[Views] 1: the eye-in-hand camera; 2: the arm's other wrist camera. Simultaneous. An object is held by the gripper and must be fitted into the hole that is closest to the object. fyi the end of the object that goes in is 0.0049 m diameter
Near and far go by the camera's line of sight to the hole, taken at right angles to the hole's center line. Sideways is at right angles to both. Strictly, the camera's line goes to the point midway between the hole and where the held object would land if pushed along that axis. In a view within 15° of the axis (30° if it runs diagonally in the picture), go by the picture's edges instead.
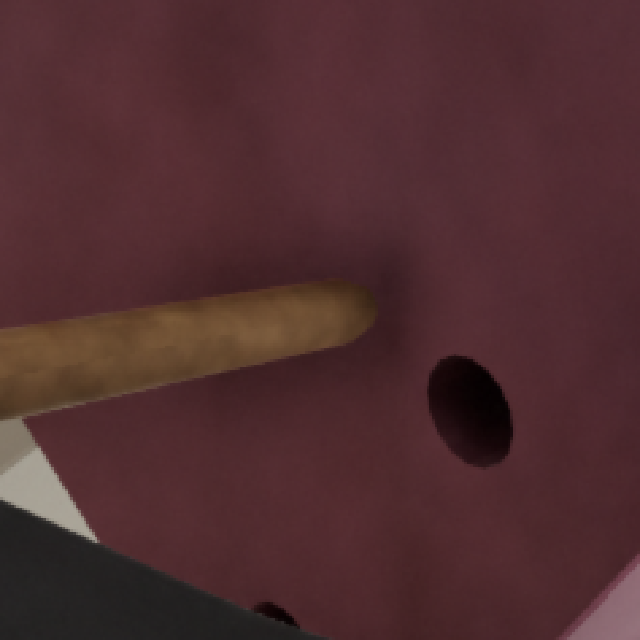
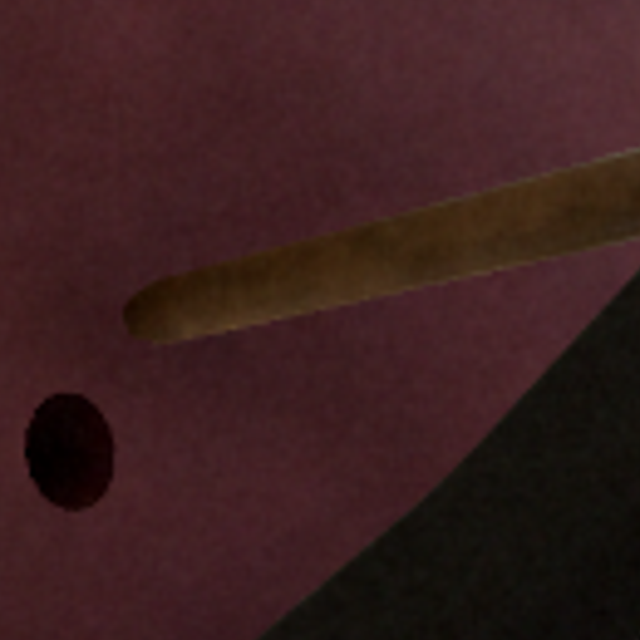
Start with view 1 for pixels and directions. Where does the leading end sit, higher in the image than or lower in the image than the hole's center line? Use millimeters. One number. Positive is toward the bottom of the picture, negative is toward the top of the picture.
-8.2

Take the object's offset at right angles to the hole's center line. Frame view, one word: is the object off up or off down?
up

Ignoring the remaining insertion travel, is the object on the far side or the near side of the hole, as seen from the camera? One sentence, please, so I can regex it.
It is on the far side.

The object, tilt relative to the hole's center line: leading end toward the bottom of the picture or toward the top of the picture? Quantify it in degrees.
down, 7 degrees

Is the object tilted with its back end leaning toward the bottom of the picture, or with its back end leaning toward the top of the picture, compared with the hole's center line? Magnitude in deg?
up, 7 degrees

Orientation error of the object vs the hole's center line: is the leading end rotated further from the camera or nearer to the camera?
further

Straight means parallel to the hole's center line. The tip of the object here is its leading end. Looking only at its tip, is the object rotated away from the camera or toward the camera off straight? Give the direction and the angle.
Away from the camera, 7°

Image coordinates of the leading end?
[362, 306]

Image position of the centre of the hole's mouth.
[469, 411]

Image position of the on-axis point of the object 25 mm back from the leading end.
[43, 367]

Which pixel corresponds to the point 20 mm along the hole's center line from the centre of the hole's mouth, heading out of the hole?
[216, 524]

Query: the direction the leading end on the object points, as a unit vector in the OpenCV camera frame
[0.76, -0.02, 0.65]

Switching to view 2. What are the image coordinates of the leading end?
[136, 318]

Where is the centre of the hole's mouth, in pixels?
[71, 451]

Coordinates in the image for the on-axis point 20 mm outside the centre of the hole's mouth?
[318, 378]

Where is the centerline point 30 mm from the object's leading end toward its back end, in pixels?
[563, 212]

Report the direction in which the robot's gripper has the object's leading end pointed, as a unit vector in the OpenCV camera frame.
[-0.89, 0.28, 0.36]

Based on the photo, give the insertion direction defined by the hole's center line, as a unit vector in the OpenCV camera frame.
[-0.80, 0.34, 0.49]

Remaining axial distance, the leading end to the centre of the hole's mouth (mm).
1.7 mm

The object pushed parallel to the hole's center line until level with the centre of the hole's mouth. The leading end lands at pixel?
[117, 324]

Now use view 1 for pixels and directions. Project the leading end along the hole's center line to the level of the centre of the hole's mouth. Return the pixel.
[382, 299]

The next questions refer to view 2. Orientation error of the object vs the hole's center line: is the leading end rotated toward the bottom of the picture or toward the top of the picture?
up

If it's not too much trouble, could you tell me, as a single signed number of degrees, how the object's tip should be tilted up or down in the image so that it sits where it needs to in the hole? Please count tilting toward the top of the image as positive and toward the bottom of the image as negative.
-3°
